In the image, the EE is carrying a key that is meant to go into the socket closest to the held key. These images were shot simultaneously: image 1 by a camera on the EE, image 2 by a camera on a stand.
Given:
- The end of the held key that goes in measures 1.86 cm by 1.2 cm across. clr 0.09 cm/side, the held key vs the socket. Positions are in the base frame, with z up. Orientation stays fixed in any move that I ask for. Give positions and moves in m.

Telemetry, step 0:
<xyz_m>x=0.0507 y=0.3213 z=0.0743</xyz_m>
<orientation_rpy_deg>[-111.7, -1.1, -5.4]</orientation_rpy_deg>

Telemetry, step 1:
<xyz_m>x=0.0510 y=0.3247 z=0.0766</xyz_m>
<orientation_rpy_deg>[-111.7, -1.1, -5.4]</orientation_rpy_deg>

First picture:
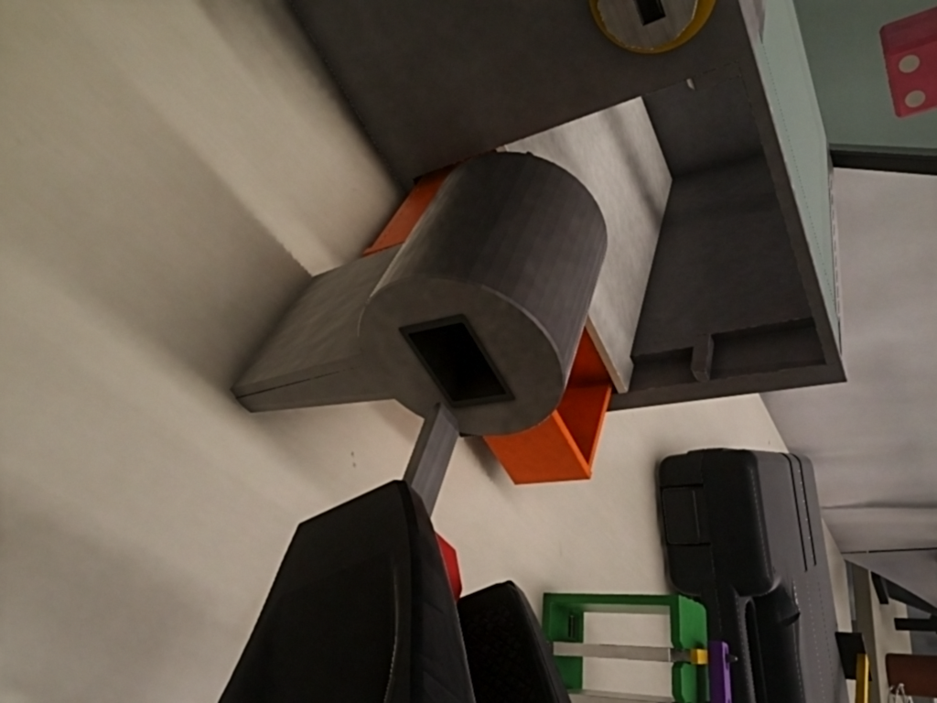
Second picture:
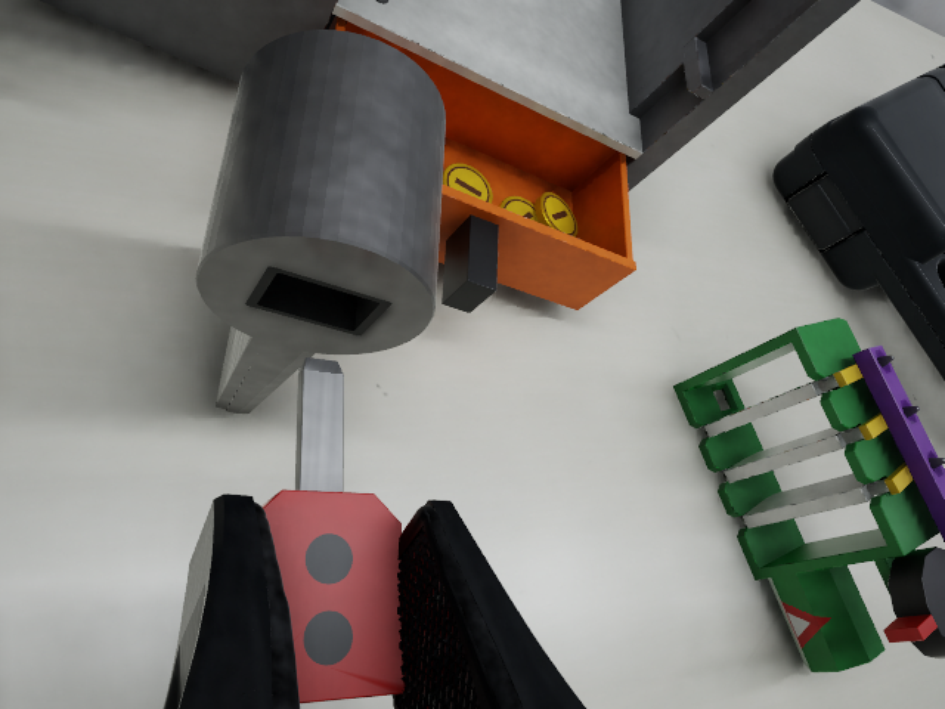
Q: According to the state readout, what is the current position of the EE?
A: x=0.0510 y=0.3247 z=0.0766
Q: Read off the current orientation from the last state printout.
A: [-111.7, -1.1, -5.4]
